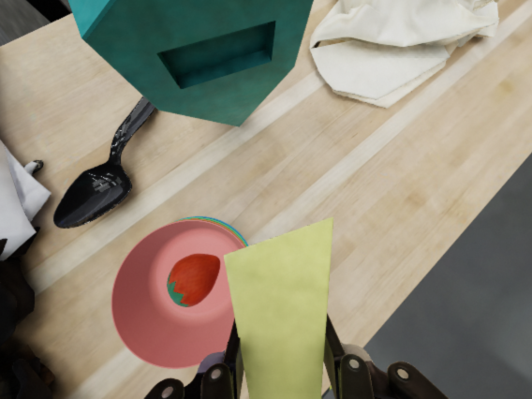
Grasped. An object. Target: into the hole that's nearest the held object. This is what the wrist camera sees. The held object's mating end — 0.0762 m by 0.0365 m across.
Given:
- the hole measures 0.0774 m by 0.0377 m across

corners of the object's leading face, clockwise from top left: (222, 255), (333, 216), (321, 221), (235, 252)
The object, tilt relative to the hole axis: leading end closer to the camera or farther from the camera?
farther
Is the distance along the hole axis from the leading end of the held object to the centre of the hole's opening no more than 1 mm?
no
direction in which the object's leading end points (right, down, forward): [-0.32, -0.89, 0.32]
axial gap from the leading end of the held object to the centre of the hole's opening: 133.8 mm
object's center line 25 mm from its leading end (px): (291, 271)
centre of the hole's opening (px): (223, 58)
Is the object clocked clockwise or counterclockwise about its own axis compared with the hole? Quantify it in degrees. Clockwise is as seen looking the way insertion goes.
2 deg counterclockwise
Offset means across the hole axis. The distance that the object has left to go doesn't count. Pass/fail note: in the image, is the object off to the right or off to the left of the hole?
Off to the left
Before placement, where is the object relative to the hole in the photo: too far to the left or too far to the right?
It's too far to the left.
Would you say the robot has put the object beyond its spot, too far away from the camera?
Yes
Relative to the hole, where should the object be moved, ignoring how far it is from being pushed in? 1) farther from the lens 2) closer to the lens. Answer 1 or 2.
2
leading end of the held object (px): (279, 236)
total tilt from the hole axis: 14 deg
